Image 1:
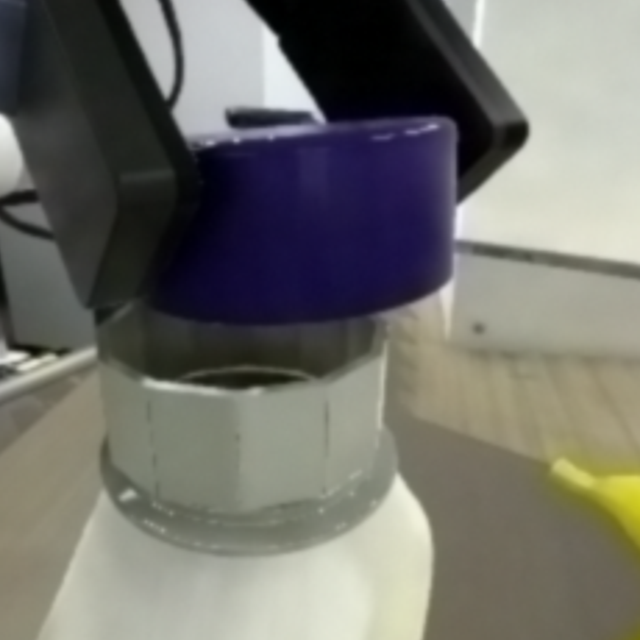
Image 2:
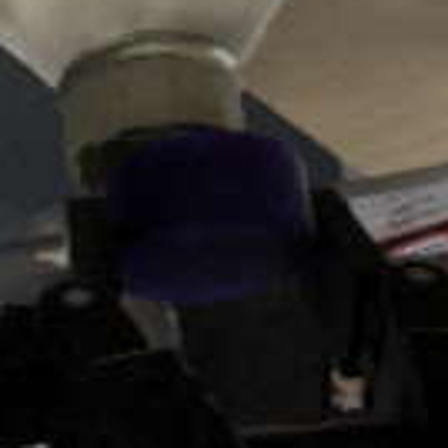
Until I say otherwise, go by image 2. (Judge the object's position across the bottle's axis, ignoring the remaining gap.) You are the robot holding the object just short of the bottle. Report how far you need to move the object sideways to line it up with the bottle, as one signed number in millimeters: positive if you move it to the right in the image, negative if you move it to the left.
-7.6 mm
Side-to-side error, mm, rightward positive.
7.6 mm
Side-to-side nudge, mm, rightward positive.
-7.6 mm
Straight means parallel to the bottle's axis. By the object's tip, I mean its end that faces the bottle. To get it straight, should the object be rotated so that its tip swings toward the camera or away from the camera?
Toward the camera
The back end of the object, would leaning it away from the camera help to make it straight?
Yes
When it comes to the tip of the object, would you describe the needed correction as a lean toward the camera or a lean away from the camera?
Toward
